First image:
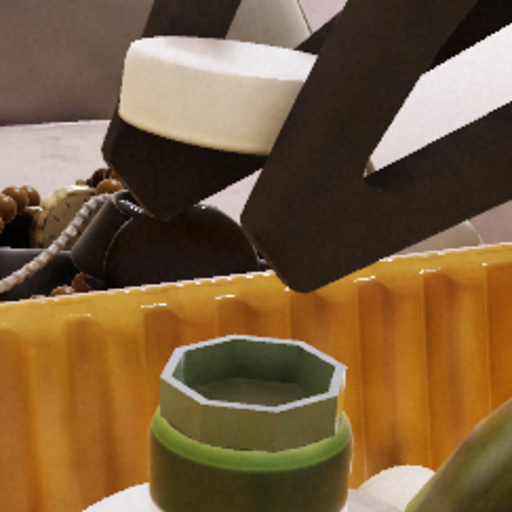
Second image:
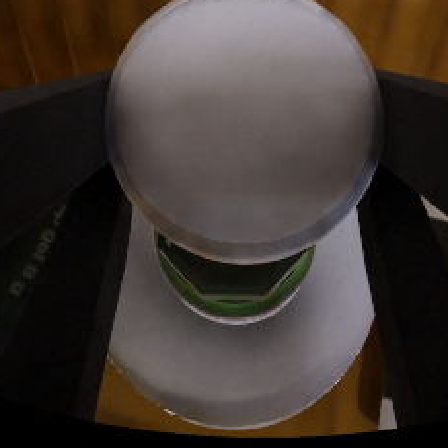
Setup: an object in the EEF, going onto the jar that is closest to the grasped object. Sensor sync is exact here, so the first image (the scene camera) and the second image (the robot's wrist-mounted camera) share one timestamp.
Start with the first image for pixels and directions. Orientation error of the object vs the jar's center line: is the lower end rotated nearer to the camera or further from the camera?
nearer
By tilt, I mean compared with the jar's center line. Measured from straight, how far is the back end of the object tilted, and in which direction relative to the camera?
4°, away from the camera
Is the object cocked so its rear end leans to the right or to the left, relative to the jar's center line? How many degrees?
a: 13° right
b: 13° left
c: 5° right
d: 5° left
c
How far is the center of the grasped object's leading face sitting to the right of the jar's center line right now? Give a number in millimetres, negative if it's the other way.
-3.0
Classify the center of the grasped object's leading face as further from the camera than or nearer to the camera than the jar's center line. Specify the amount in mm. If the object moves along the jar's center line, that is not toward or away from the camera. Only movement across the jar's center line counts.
further, 0.2 mm
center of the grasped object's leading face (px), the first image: (240, 130)
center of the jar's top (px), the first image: (254, 370)
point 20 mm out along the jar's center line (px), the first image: (259, 235)
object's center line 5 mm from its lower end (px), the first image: (245, 92)
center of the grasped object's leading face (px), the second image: (243, 126)
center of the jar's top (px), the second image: (233, 215)
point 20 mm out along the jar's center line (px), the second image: (230, 179)
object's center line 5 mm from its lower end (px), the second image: (242, 115)
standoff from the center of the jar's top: 34.2 mm
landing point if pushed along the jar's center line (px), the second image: (244, 201)
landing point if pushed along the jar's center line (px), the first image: (233, 369)
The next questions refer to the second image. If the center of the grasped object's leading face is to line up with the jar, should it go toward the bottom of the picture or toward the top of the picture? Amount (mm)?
down, 2.3 mm
